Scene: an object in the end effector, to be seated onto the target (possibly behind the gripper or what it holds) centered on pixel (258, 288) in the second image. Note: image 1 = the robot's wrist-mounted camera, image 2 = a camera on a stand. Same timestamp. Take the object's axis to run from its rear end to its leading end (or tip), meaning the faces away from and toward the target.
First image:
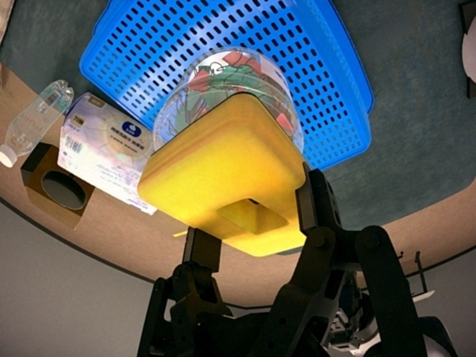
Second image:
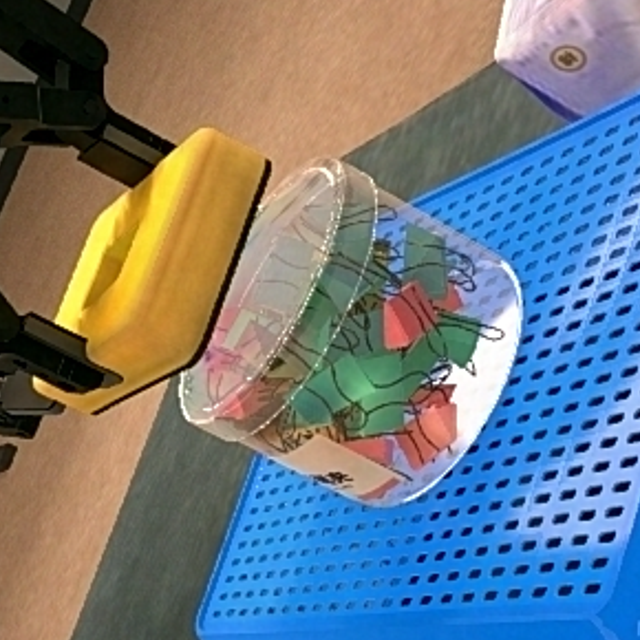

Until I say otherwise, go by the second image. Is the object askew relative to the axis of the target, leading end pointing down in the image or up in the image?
up
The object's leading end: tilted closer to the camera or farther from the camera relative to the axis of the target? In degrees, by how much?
closer, 3°
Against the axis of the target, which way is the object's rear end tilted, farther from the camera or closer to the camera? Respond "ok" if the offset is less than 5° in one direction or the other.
ok
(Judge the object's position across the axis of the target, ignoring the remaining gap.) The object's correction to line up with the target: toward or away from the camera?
Toward
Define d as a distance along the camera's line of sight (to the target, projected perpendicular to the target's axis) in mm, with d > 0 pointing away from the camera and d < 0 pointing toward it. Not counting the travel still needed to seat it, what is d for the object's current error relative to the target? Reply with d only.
11.9
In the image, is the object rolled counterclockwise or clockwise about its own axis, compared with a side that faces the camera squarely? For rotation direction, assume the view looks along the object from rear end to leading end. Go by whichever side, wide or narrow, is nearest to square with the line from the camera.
counterclockwise
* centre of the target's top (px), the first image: [226, 151]
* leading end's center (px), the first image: [253, 183]
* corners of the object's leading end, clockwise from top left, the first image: [143, 159], [247, 83], [336, 201], [255, 230]
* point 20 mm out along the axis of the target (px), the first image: [223, 175]
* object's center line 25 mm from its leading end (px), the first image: [254, 220]
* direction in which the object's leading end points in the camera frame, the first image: [0.01, -0.78, 0.62]
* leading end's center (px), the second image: [177, 296]
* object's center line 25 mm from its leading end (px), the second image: [110, 264]
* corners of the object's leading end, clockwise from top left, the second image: [157, 243], [279, 153], [202, 363], [89, 420]
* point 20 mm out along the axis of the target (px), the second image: [206, 261]
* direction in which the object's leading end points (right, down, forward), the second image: [0.88, 0.41, 0.25]
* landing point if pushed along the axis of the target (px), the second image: [227, 322]
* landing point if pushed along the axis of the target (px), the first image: [253, 160]
